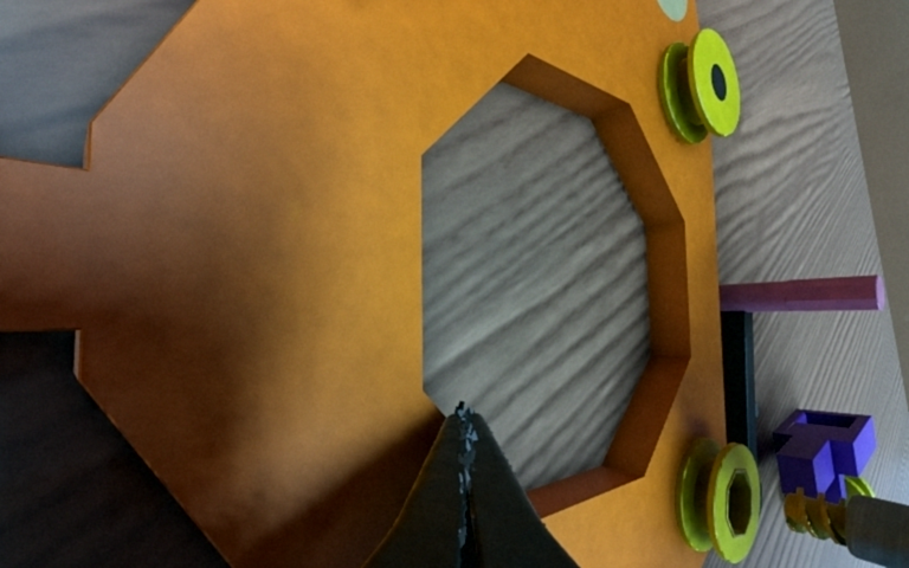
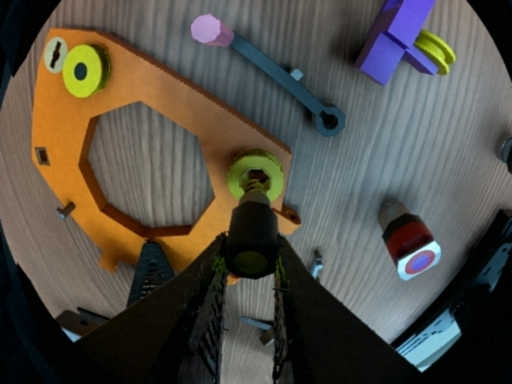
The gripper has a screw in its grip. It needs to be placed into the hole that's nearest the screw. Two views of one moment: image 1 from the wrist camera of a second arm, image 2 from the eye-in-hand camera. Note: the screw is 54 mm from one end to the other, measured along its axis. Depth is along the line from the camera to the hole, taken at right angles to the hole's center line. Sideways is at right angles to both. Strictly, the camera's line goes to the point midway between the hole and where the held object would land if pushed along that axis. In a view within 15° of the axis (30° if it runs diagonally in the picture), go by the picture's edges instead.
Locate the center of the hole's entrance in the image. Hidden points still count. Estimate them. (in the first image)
(740, 502)

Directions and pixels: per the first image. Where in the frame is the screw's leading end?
(788, 507)

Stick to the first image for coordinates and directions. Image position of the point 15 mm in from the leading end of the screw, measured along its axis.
(854, 524)

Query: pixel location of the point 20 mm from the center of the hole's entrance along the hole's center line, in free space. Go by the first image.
(821, 523)

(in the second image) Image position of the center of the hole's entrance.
(255, 182)

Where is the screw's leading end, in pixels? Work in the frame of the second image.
(255, 187)

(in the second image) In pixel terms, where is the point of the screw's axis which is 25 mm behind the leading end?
(253, 216)

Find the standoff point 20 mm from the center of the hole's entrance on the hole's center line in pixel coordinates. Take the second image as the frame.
(253, 201)

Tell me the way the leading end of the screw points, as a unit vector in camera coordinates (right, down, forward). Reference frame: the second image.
[0.03, -0.54, 0.84]

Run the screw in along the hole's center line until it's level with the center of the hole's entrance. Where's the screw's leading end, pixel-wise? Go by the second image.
(256, 177)

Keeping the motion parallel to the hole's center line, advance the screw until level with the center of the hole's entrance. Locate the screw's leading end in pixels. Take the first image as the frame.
(744, 496)

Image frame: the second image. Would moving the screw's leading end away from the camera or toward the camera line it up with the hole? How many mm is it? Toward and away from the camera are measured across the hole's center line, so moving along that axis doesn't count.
3 mm away

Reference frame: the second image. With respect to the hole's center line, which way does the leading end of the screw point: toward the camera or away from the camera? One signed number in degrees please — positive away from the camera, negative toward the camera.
-1
